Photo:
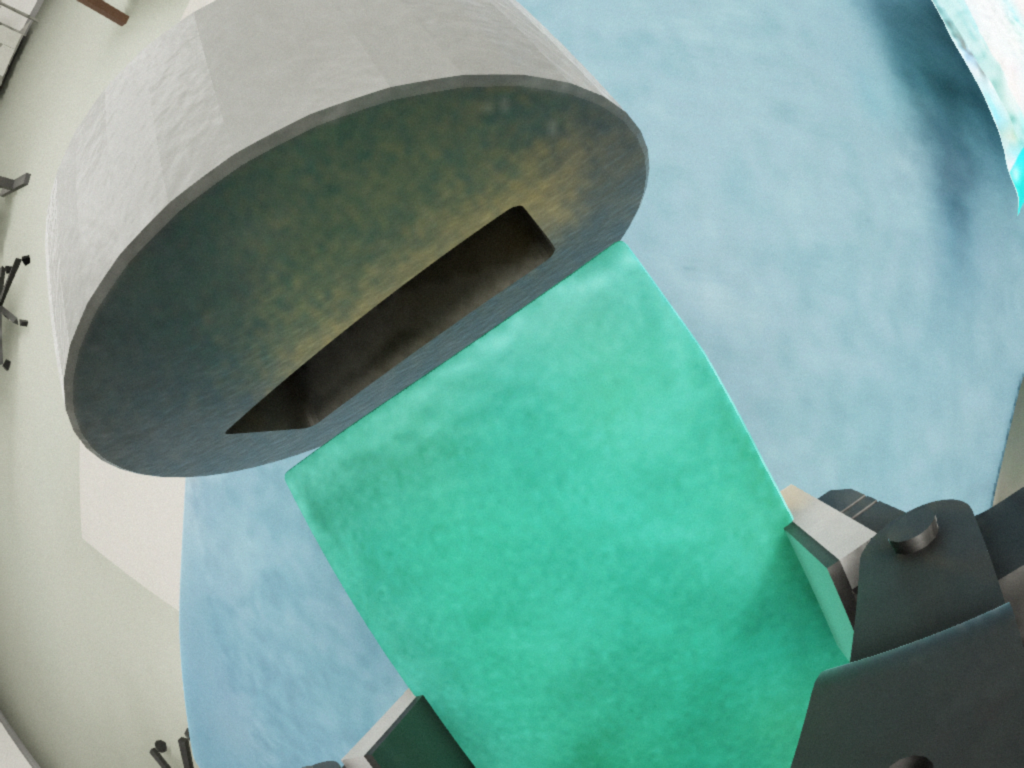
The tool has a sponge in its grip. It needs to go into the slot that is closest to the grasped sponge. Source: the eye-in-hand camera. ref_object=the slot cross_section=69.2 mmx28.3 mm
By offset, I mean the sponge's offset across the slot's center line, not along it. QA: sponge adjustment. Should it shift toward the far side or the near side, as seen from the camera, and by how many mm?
Far side, 5.2 mm

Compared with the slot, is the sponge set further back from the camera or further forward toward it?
Further forward

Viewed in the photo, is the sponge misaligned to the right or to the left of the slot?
Right
